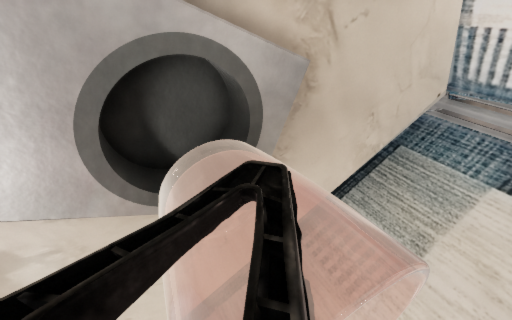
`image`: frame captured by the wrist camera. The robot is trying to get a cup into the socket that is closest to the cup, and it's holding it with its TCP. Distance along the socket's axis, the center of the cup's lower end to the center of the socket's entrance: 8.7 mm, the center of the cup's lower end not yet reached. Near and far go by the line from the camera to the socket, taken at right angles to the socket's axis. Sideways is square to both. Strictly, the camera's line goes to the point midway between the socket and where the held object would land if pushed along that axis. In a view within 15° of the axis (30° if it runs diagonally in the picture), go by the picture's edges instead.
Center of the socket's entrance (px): [185, 133]
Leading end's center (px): [215, 187]
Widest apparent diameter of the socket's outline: 153 px
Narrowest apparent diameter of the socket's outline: 137 px
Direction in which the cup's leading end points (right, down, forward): [-0.49, -0.51, 0.71]
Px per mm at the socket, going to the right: 2.0
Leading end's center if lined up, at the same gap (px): [190, 140]
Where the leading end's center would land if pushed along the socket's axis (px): [210, 178]

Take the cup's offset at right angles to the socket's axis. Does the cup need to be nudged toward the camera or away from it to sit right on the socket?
Toward it

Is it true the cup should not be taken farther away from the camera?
Yes
